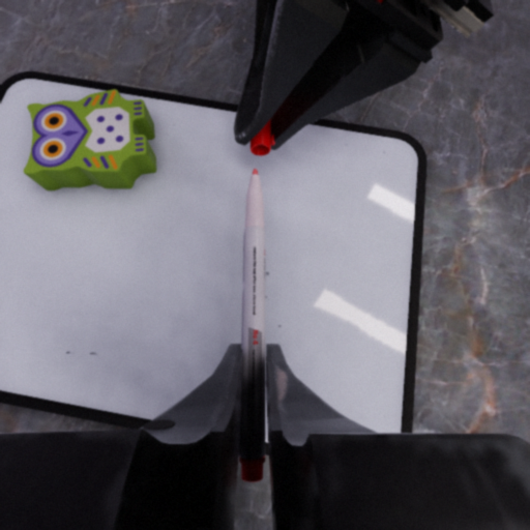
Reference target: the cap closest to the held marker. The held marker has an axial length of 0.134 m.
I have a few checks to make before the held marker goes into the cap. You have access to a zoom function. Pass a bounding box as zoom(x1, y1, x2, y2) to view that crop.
zoom(190, 130, 310, 250)
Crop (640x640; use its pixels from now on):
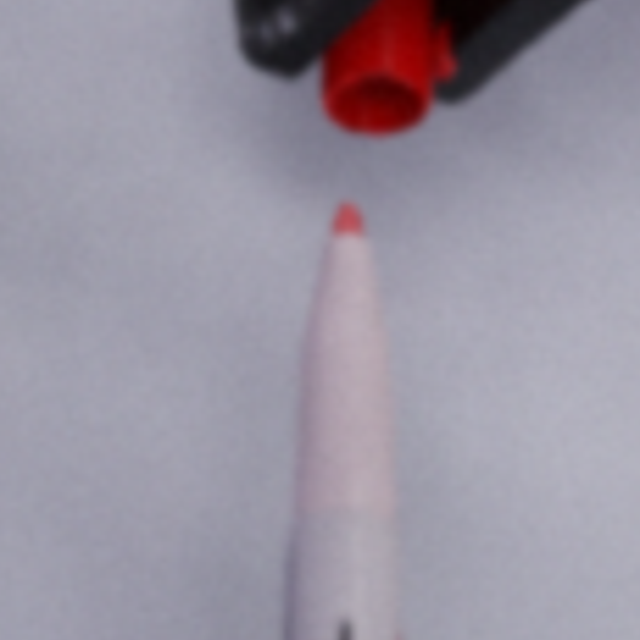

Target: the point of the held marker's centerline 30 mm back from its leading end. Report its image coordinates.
(345, 504)

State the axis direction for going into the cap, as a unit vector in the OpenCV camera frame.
[-0.01, -0.97, 0.25]

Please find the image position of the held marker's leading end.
(348, 205)

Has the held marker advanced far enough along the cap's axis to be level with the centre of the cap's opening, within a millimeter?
no

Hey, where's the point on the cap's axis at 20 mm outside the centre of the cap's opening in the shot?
(377, 293)

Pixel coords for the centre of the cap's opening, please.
(376, 105)

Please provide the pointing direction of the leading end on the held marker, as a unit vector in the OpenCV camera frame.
[0.00, -0.96, 0.29]

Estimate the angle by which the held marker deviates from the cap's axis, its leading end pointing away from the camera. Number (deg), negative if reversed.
+2

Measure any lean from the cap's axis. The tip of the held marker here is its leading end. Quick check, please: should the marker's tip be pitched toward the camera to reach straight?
Yes

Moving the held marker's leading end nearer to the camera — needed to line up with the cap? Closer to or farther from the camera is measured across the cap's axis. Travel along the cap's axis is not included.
no

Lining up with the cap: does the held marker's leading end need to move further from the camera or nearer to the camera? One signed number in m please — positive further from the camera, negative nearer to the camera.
+0.0036
